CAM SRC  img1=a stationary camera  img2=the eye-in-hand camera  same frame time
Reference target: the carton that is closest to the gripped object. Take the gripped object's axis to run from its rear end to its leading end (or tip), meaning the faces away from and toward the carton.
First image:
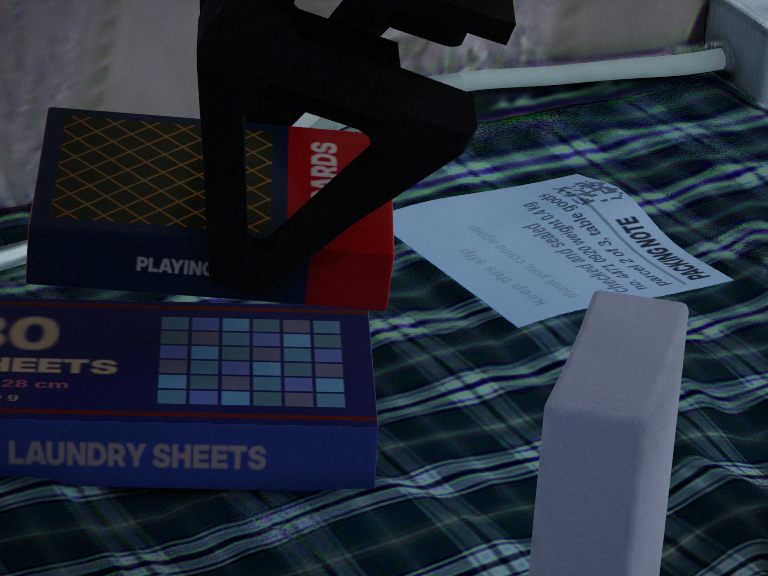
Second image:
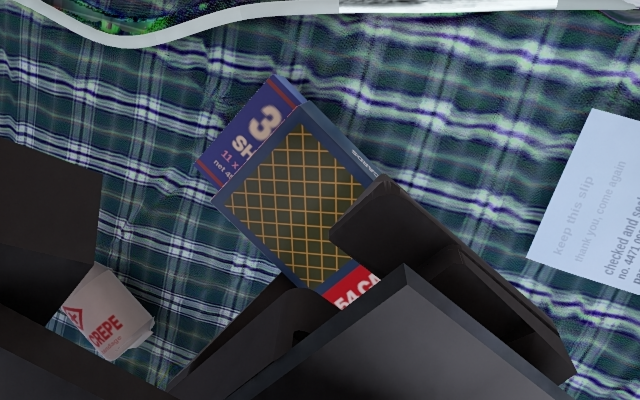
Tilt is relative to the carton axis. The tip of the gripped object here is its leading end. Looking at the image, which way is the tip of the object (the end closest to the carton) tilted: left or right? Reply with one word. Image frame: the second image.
right

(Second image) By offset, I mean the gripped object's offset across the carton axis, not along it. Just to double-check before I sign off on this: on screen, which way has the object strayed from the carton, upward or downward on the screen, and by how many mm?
Downward, 0.9 mm

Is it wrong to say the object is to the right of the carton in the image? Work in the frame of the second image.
No

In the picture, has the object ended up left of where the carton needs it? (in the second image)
No

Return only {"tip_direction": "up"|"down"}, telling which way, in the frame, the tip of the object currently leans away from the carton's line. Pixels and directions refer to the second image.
{"tip_direction": "up"}

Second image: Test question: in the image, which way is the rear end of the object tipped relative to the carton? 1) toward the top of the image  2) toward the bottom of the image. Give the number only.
2
